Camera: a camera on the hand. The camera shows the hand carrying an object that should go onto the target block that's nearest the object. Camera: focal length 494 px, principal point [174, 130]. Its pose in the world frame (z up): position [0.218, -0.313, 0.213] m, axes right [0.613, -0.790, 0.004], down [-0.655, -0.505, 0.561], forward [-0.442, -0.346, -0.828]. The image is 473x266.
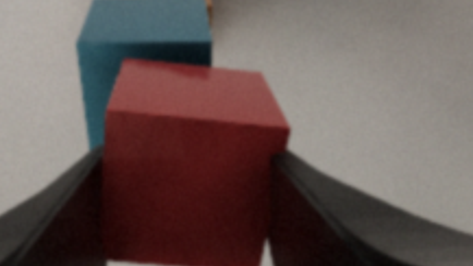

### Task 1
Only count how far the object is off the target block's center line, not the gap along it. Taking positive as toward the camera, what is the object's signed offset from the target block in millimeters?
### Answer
-3.6 mm

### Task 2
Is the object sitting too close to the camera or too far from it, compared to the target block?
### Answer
Too far

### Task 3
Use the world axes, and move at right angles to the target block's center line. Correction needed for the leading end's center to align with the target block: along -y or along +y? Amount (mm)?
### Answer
+y, 11.8 mm

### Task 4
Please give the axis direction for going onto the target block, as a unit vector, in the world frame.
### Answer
[0.00, 0.00, -1.00]

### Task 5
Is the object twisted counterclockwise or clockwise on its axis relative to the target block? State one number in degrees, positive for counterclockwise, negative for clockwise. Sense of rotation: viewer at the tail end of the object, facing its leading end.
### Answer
-6

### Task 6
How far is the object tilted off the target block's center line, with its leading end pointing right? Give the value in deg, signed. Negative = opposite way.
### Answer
1

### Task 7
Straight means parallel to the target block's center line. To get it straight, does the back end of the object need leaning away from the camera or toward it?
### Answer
Away from the camera

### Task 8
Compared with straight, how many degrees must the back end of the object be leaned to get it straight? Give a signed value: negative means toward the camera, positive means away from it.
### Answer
+10°

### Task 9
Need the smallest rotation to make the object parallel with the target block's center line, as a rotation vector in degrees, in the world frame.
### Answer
[6, -8, 0]

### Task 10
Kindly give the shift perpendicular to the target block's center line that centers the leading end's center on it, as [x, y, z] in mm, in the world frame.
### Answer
[-4.2, 11.8, 0.0]

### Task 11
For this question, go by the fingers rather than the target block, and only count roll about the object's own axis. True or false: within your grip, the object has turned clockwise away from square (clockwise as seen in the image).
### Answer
True

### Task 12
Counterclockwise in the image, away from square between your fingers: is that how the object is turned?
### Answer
No
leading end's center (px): [185, 128]
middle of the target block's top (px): [146, 101]
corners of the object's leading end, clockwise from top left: [123, 57], [262, 71], [239, 190], [115, 179]
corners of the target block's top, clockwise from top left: [74, 42], [213, 41], [208, 152], [89, 153]
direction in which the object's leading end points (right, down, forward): [0.00, -0.41, 0.91]
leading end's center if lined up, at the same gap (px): [145, 117]
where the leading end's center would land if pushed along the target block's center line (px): [184, 111]
